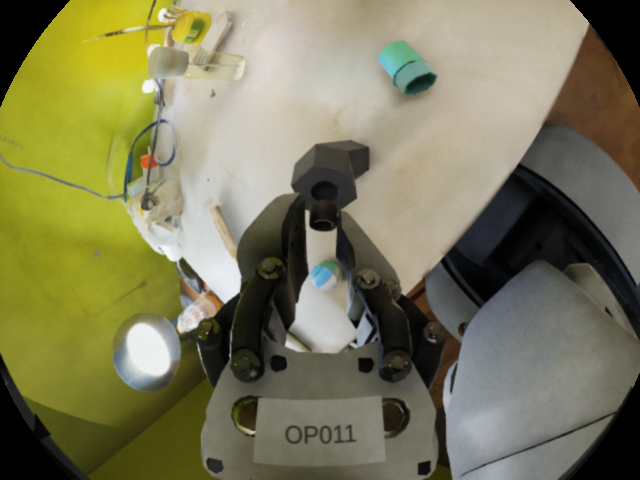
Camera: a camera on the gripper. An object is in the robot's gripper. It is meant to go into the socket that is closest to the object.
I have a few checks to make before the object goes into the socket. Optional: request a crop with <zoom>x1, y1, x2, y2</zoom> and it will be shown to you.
<zoom>260, 160, 360, 260</zoom>
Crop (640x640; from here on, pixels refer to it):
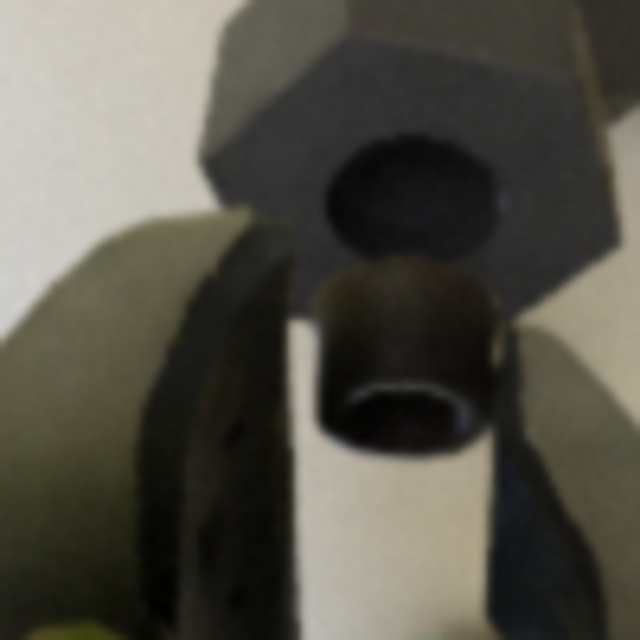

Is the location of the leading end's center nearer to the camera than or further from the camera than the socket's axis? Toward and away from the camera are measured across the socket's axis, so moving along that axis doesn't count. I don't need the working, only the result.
Nearer

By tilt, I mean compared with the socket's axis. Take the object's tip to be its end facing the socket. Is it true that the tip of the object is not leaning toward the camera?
No

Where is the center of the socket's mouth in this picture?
(414, 206)

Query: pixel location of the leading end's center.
(406, 309)

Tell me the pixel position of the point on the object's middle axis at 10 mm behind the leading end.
(404, 409)

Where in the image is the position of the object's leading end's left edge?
(311, 307)

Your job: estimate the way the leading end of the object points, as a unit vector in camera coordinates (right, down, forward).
[0.02, -0.90, 0.44]

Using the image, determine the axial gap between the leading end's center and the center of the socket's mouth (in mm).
18 mm

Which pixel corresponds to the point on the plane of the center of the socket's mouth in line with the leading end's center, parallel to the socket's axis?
(409, 179)

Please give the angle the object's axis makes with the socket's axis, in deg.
12°

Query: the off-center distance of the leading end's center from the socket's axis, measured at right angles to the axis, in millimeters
3 mm
